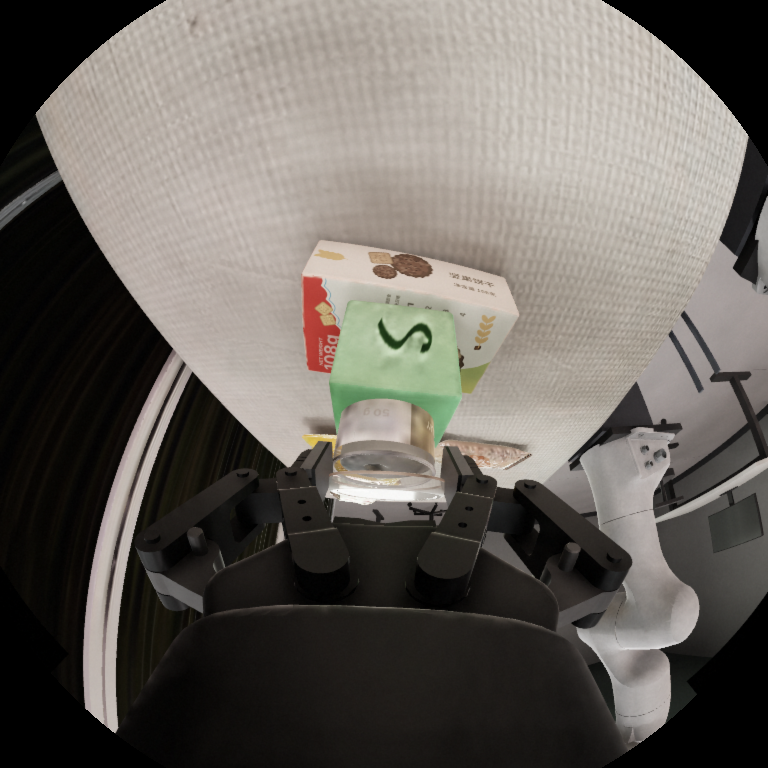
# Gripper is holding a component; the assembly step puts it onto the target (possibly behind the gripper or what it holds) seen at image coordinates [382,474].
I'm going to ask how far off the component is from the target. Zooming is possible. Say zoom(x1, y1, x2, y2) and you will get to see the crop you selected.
zoom(300, 360, 510, 570)
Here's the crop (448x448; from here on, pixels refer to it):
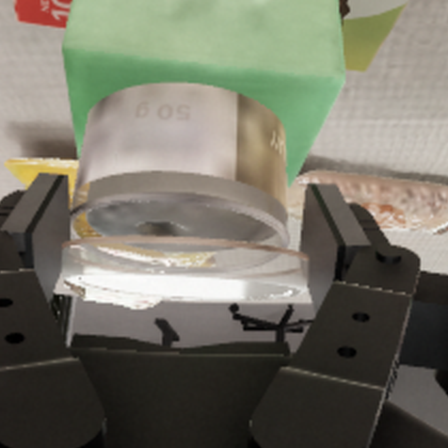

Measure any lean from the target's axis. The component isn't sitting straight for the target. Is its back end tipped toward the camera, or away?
Away

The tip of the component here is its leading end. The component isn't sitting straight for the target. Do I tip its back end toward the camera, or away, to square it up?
Toward

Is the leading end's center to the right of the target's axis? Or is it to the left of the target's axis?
Right

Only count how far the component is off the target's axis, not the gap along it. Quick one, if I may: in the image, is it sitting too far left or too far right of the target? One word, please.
right

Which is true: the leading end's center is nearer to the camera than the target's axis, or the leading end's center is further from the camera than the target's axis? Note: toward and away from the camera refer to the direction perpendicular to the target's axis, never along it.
Nearer

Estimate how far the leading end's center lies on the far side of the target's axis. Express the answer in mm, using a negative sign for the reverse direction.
-5.7
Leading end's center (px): (186, 259)
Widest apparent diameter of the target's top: 227 px
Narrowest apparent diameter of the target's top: 74 px
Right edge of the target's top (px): (289, 249)
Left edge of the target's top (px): (64, 233)
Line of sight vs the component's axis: 82°
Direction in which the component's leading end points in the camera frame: [0.06, -0.89, 0.45]
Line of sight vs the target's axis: 71°
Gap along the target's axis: 6.0 mm
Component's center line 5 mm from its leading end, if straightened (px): (184, 277)
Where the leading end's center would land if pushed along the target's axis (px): (187, 236)
